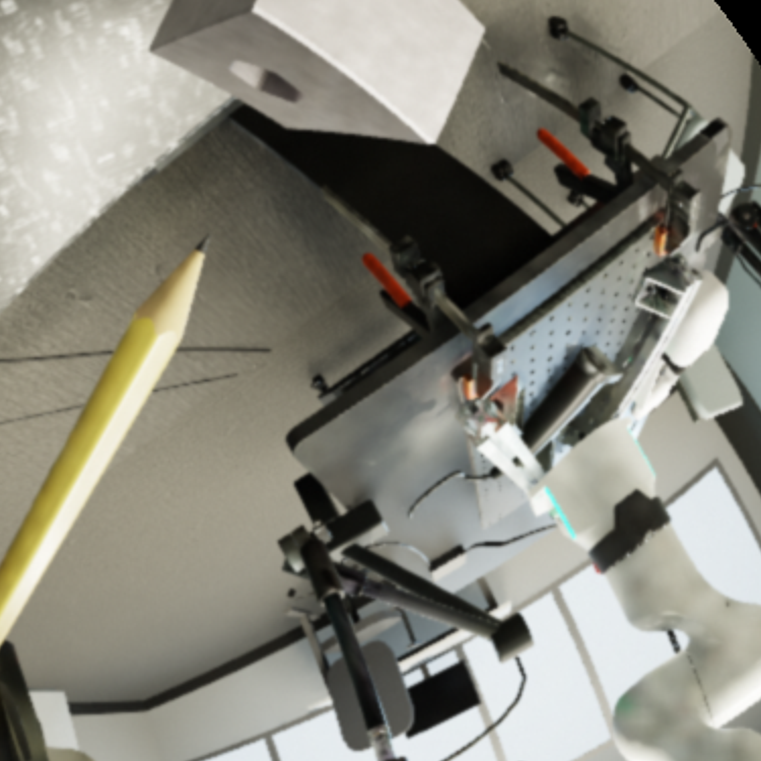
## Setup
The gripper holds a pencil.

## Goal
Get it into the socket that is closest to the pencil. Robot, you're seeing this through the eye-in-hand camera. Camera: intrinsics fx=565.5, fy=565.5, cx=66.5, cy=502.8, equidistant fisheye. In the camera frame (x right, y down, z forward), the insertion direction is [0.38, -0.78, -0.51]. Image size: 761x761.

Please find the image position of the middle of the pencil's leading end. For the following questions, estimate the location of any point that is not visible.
(209, 233)
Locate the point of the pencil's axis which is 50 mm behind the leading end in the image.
(56, 505)
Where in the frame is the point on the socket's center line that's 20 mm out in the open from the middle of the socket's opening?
(209, 200)
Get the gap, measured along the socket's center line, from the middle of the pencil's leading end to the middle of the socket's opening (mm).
24 mm
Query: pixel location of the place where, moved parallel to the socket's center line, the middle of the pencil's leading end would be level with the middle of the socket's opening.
(280, 89)
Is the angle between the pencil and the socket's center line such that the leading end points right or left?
right
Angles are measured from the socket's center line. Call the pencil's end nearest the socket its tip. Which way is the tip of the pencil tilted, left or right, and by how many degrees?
Right, 3 degrees
